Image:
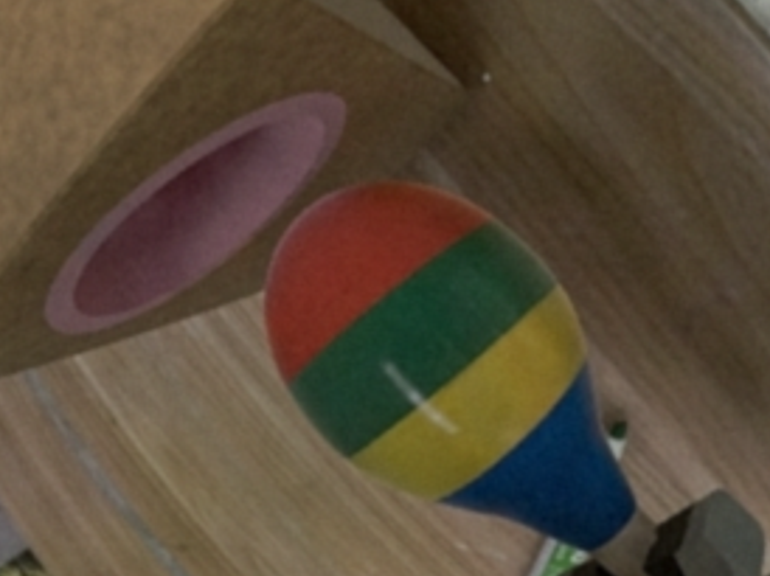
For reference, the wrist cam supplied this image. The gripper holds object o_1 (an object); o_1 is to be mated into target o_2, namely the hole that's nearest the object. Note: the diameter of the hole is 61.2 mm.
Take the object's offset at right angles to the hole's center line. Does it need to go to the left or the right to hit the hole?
left

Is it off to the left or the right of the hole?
right

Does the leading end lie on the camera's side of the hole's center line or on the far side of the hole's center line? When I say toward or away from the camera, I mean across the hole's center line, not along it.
Far side

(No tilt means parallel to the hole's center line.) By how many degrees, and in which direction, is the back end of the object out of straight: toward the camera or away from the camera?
4°, toward the camera

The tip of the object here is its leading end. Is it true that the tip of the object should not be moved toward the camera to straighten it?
No

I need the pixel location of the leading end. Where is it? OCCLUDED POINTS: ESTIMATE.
(309, 212)

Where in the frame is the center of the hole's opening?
(205, 223)

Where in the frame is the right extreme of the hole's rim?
(324, 127)

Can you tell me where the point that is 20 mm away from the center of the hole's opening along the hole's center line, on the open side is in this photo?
(268, 303)

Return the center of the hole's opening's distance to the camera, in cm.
13.9 cm

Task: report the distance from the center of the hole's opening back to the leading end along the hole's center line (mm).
8.6 mm

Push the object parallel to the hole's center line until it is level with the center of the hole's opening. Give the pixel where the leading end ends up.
(283, 182)

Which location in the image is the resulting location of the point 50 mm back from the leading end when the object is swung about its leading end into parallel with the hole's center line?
(469, 388)

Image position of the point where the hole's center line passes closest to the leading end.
(231, 257)
